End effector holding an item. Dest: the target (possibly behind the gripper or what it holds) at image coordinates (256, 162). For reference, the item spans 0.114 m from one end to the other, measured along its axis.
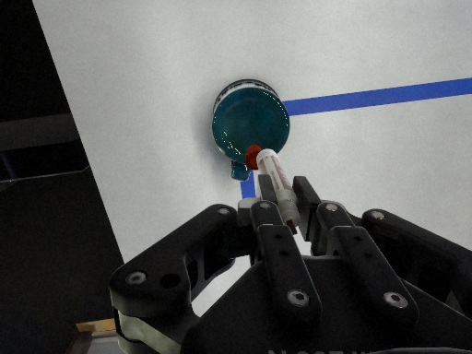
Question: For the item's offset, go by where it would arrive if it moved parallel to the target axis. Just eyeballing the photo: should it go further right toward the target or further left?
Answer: It should go further left.
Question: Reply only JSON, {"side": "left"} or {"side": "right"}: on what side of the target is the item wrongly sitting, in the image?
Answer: {"side": "right"}
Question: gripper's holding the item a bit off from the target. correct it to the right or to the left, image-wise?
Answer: to the left
